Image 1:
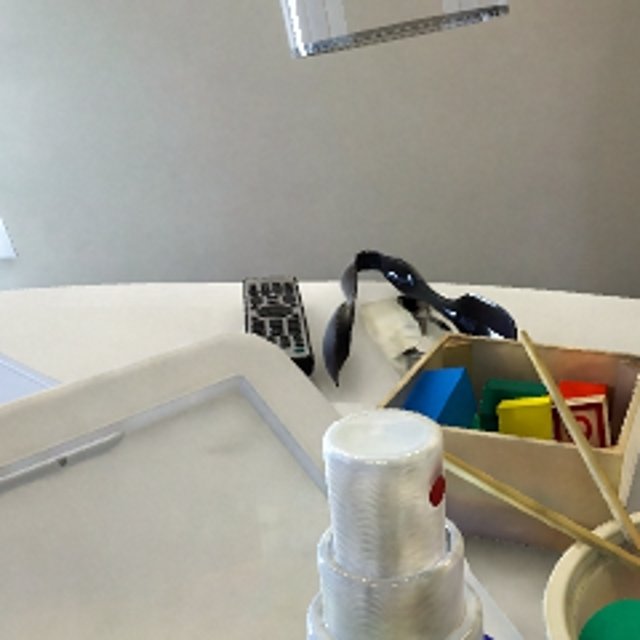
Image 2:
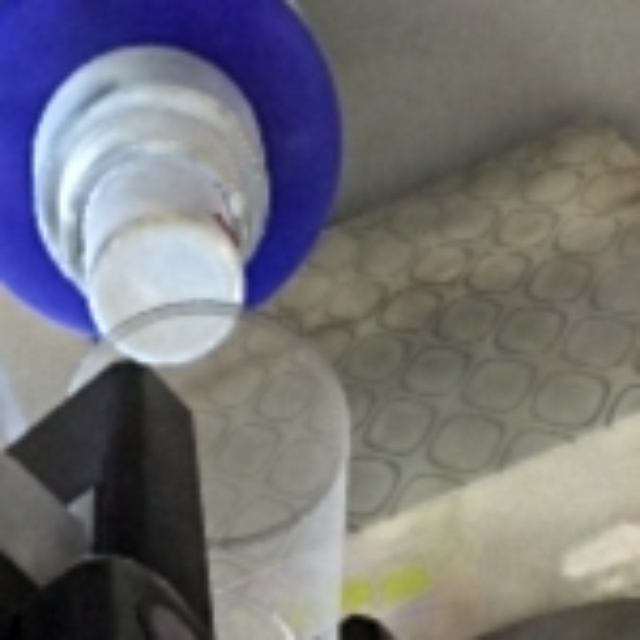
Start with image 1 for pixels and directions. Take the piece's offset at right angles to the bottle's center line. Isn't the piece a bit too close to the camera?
No
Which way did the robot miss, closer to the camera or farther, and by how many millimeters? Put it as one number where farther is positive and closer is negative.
+1 mm
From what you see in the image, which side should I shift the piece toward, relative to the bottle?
The left
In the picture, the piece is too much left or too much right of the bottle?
Too much right
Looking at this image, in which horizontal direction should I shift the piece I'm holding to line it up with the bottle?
To the left.
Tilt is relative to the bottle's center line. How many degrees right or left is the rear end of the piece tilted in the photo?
10° left.
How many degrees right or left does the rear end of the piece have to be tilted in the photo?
10° right.
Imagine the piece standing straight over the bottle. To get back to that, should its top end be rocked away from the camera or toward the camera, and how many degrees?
Toward the camera, 3 degrees.
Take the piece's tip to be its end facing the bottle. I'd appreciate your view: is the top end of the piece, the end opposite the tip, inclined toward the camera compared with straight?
No
